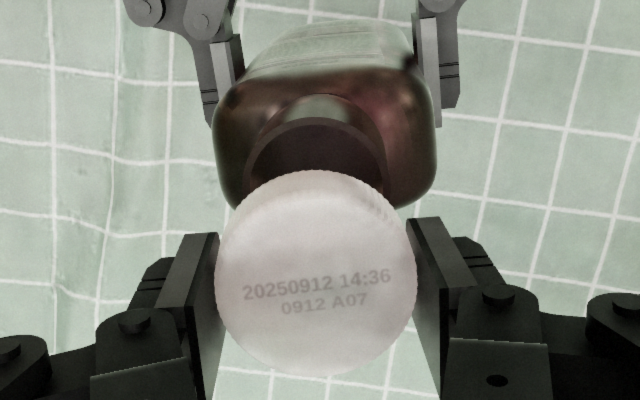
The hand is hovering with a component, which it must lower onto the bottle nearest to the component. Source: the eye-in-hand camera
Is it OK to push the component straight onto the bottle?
No. Swing the component's back end 5 degrees left and 2 degrees away from the camera, pivoting on its leading end. Move the component 2.3 mm left and 11.1 mm toward the camera. Then guide it straight on.
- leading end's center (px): [314, 260]
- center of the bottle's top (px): [315, 189]
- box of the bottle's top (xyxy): [242, 117, 390, 257]
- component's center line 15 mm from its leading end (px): [316, 290]
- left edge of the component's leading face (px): [219, 248]
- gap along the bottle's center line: 14.3 mm
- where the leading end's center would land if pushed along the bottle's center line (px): [318, 234]
